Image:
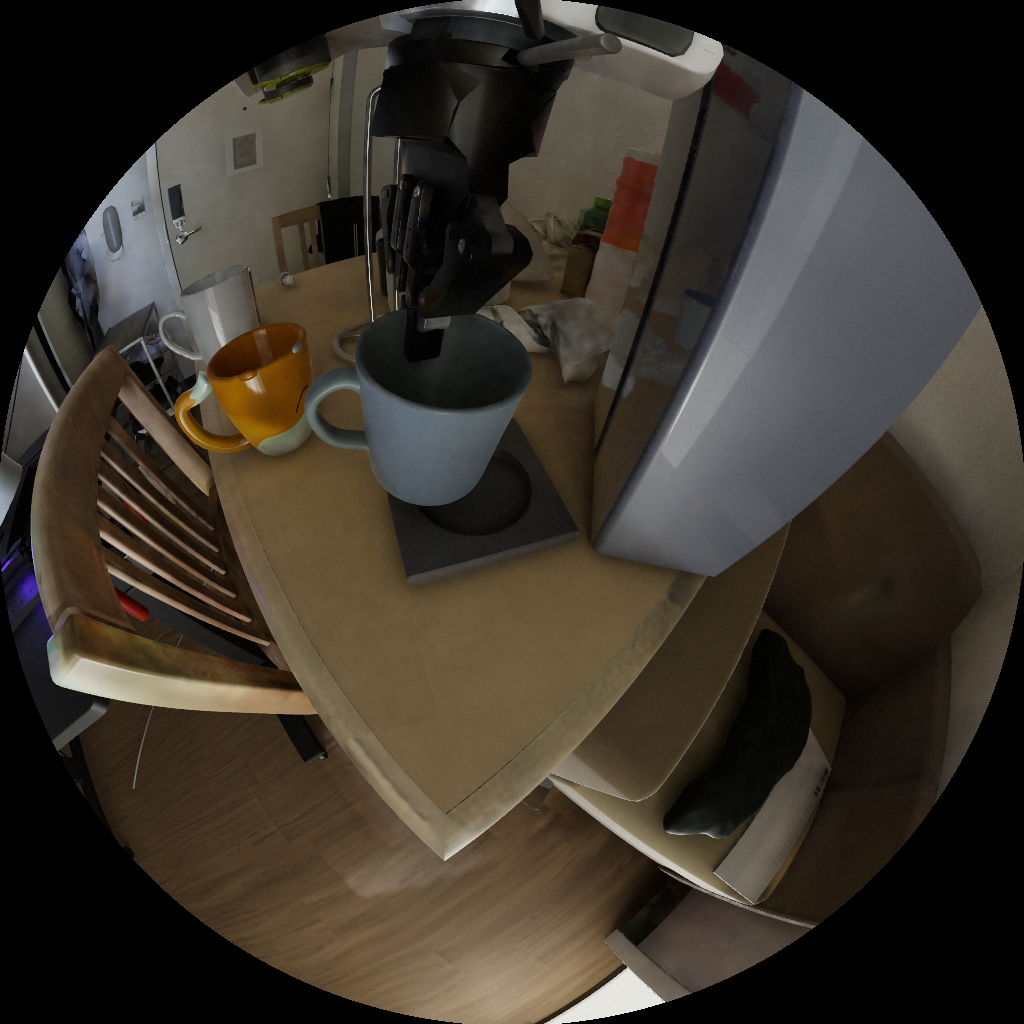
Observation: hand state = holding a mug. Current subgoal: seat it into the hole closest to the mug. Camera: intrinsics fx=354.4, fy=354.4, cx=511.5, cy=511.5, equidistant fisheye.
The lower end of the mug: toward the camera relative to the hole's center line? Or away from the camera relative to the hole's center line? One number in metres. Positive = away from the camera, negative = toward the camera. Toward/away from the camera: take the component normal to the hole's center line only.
0.0077
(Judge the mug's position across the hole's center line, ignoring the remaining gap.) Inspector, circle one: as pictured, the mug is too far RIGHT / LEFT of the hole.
Left
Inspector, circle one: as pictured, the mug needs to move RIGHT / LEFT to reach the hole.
Right
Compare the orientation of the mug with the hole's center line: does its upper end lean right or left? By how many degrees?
right, 8°
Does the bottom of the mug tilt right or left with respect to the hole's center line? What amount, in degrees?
left, 8°
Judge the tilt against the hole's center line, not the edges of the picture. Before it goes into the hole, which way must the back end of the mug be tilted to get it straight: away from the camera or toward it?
The back end must be tilted 7° away from the camera.
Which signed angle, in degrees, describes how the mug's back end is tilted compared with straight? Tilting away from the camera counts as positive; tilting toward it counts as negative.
-7°
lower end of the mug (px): (427, 455)
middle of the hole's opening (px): (472, 483)
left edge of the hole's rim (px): (412, 484)
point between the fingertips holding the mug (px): (417, 352)
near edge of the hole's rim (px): (475, 535)
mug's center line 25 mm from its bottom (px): (431, 431)
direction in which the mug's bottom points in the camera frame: [-0.28, 0.47, 0.84]
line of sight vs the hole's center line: 40°
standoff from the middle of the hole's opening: 0.0205 m
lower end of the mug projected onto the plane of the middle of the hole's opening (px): (428, 475)
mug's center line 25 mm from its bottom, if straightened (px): (426, 428)
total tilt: 10°
